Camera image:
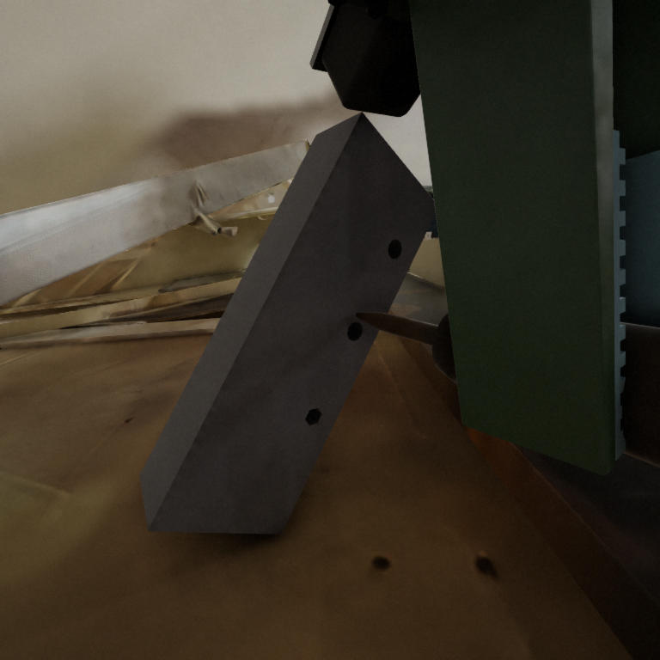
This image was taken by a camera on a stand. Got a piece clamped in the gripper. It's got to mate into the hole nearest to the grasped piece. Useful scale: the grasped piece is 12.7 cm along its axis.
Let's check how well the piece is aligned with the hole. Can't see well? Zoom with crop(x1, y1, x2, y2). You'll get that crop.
crop(330, 260, 430, 360)
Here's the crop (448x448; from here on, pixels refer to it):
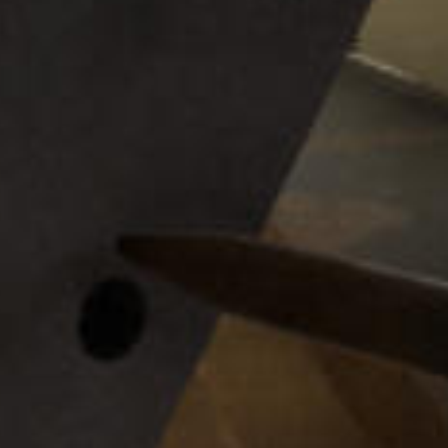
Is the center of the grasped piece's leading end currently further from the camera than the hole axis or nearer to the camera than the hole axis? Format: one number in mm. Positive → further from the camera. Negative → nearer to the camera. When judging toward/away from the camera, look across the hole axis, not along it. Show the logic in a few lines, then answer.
Leading end at (124, 246), hole at (112, 319)
Gap along the axis ≈ 1.2 mm
Pushed straight in, it lands at (115, 243)
Its miss has a component of 21.1 px nearer to the camera
Scale that way ≈ 9.31 px/mm
Offset = 21.1 / 9.31 = 2.3 mm
Answer: -2.3
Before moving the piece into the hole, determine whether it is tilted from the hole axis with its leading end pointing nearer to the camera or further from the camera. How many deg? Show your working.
If it were straight, the piece would be seen about 41° from end-on
It's seen about 40° from end-on
Its tail end leans 41 - 40 = 1° nearer to the camera, so its leading end points further from the camera
Answer: 1° further
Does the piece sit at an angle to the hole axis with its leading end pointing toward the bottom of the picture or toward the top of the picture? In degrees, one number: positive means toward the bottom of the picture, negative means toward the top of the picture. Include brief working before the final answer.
Leading end at (124, 246)
30 mm back along its center line: (417, 326)
If it were straight, that would be at (419, 330)
The difference has a component of 3.1 px toward the top of the picture
At about 15.69 px/mm, that's 3.1 / 15.69 = 0.2 mm
Its tail end leans asin(0.2 / 30) = 0° that way
Answer: 0
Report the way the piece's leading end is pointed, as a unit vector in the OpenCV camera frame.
[-0.55, -0.21, 0.81]
